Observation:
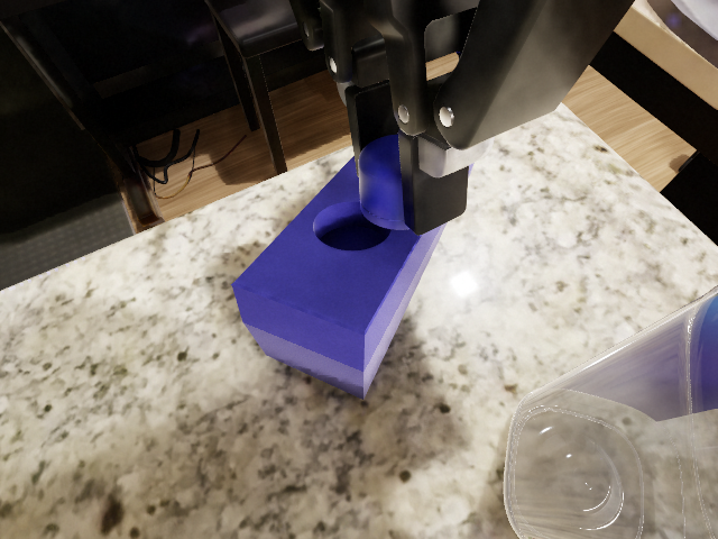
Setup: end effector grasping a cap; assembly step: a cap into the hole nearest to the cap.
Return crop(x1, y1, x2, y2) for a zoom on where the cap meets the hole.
crop(280, 130, 540, 390)
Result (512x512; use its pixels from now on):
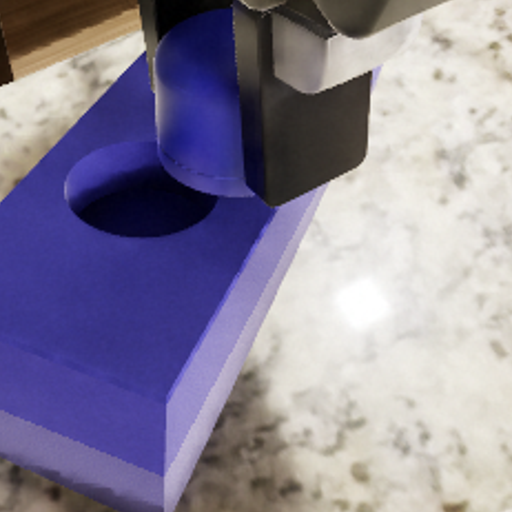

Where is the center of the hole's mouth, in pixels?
[142, 186]

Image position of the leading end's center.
[237, 146]

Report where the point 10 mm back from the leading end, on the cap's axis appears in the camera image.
[238, 102]

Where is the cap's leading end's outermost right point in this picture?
[318, 145]

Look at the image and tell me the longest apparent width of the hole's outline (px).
155

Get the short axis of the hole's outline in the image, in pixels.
97

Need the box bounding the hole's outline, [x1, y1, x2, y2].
[64, 140, 219, 237]

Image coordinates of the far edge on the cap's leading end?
[236, 102]

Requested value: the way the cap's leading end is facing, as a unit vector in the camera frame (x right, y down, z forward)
[0.06, 0.71, 0.70]

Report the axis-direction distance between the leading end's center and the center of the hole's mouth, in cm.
1.26

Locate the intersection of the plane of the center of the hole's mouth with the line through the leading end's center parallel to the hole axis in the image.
[233, 198]

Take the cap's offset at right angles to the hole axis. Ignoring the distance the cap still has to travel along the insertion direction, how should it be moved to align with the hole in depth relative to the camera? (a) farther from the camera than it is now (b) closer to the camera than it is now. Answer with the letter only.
a

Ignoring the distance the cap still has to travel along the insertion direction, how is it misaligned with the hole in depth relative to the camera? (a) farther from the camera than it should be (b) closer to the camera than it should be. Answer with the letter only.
b

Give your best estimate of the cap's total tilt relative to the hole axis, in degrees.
4
